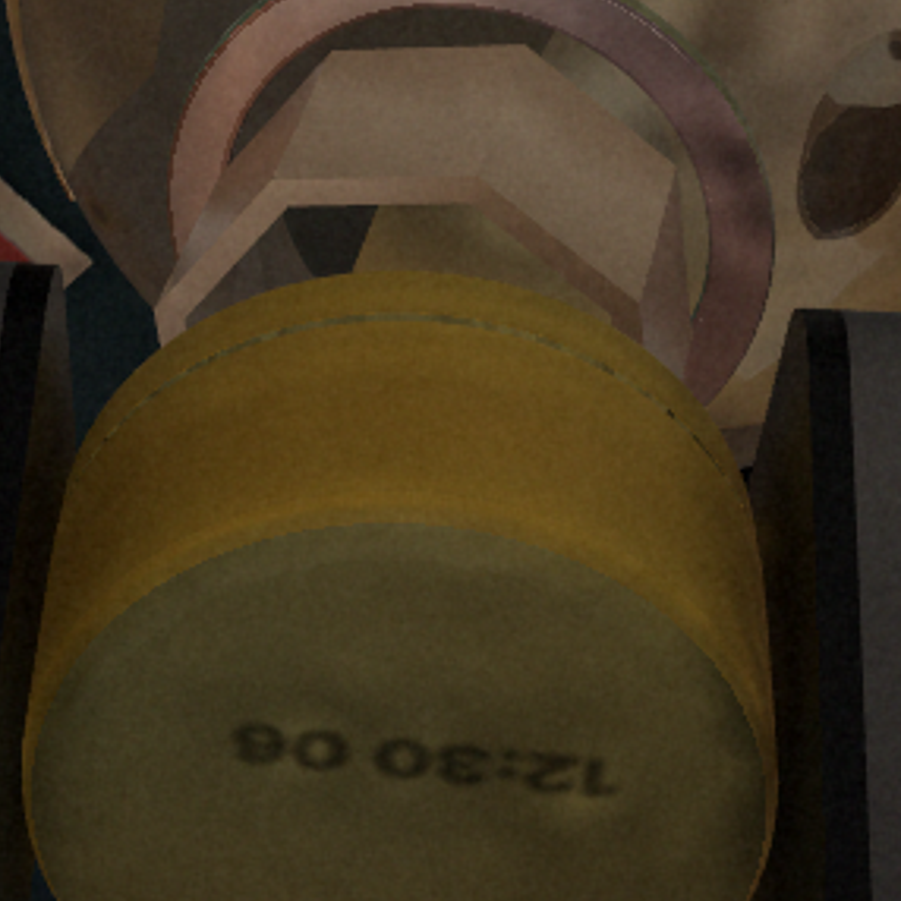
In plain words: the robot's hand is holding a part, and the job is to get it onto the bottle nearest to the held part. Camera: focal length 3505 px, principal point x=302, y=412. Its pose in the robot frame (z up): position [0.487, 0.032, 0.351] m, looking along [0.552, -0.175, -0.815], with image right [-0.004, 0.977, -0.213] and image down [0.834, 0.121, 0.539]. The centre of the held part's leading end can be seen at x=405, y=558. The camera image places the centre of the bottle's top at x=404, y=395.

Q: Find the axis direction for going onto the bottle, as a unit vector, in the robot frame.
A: [0.00, 0.00, -1.00]
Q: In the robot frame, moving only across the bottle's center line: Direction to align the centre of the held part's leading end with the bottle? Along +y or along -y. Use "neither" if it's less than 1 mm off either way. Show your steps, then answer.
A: Move right ≈ -2.4 mm, along [0.25, 0.97, 0.00]
Move to the far side ≈ 2.5 mm, along [0.97, -0.25, 0.00]
y: -2.4 × 0.97 + 2.5 × -0.25 = -3.0 mm
Final answer: -y
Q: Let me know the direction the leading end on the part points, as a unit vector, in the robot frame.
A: [-0.03, -0.16, -0.99]
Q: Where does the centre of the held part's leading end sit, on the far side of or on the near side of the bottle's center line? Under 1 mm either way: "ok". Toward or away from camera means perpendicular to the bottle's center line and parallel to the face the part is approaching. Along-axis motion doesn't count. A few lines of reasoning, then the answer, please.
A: Leading end at x=405, y=558, bottle at x=404, y=395
Gap along the axis ≈ 15.4 mm
Pushed straight on, it lands at x=467, y=370
Its miss has a component of 44.0 px to the near side
Scale that way ≈ 17.54 px/mm
Offset = 44.0 / 17.54 = 2.5 mm
Final answer: Near side
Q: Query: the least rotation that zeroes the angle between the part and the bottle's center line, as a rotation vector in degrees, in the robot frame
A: [9, -2, 0]
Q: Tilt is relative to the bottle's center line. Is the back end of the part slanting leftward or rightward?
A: It slants rightward.
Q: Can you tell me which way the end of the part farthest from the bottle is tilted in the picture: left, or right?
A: Right
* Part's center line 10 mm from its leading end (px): x=399, y=706
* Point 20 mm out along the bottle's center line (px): x=316, y=645
